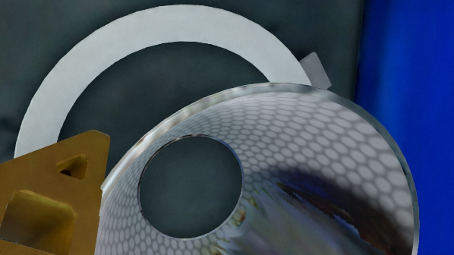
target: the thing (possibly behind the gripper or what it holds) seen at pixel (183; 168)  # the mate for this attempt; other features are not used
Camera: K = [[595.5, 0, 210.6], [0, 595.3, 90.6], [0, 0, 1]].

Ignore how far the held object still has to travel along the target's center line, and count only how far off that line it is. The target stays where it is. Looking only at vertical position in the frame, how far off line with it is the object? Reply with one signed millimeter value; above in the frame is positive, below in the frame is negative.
-4 mm
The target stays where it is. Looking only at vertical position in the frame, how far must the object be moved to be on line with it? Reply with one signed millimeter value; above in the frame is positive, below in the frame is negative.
+4 mm
